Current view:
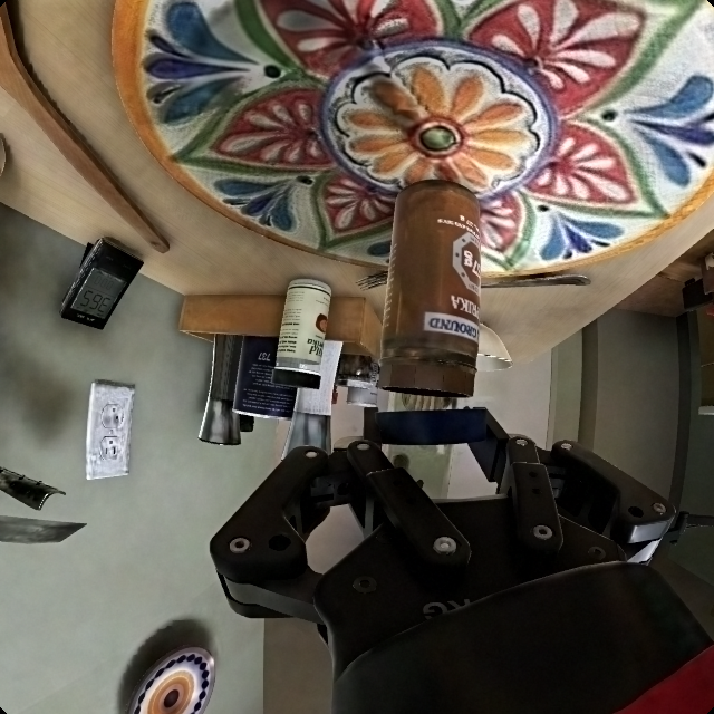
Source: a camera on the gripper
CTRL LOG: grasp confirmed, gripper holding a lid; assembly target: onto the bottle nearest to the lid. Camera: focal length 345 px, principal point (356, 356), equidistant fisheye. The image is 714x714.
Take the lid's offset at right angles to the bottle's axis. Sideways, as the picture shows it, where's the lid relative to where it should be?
Too far right
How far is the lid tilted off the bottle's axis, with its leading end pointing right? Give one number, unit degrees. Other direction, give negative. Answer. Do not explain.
-7.3
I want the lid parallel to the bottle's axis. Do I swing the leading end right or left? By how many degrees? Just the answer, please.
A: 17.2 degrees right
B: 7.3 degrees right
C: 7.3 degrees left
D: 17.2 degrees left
B
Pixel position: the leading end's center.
(430, 411)
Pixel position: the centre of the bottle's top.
(425, 393)
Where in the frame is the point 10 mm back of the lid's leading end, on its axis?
(431, 433)
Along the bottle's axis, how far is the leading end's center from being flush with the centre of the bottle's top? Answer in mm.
8 mm
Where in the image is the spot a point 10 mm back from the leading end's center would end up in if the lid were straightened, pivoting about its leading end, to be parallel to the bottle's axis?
(428, 433)
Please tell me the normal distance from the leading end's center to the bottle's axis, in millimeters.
5 mm
